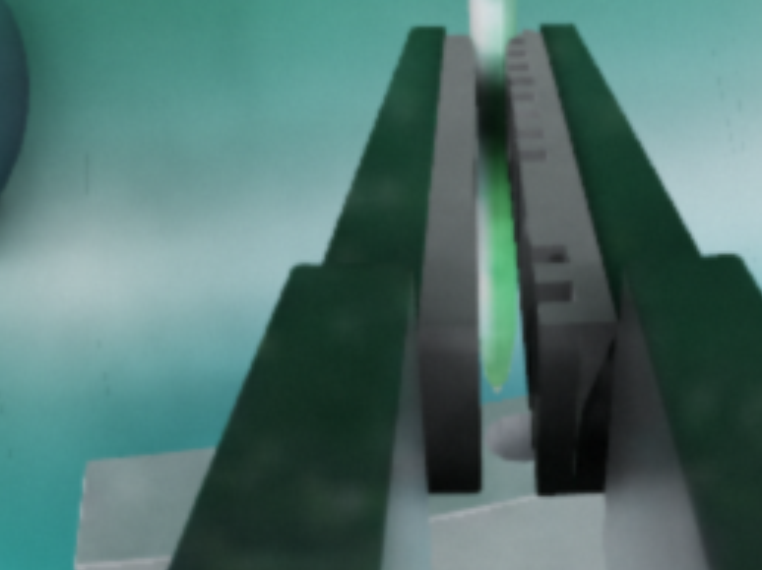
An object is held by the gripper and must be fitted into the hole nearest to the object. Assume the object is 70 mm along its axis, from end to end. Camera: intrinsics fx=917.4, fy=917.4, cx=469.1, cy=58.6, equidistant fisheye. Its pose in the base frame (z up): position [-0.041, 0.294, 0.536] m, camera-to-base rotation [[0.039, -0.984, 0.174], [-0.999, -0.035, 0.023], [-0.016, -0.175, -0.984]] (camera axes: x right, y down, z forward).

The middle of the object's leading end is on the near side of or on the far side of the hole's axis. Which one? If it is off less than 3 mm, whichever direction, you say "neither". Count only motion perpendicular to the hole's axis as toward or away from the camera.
neither
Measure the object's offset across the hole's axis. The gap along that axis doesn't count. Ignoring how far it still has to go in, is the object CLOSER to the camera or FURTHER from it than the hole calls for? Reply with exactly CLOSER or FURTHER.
FURTHER
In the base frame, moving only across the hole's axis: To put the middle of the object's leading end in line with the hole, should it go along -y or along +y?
-y
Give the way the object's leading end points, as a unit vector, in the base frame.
[-0.89, -0.05, -0.45]
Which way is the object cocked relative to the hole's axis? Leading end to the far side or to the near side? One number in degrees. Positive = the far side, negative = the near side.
0
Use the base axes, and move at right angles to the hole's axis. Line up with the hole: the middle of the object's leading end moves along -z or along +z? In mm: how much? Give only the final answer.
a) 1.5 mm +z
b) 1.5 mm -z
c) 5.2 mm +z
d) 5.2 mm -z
a
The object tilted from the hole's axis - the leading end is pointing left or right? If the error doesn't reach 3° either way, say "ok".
ok
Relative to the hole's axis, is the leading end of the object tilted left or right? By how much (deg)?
left, 1°
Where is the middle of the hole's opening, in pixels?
(523, 437)
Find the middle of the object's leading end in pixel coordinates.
(497, 394)
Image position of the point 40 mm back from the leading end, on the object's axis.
(493, 82)
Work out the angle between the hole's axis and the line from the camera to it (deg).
49°
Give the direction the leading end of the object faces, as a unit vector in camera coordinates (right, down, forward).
[0.02, 0.96, 0.29]
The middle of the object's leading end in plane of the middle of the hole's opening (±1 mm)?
no
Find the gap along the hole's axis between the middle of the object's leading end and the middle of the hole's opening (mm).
5.7 mm
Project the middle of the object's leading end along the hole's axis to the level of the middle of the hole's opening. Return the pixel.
(498, 429)
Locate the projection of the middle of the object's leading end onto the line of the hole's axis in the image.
(522, 401)
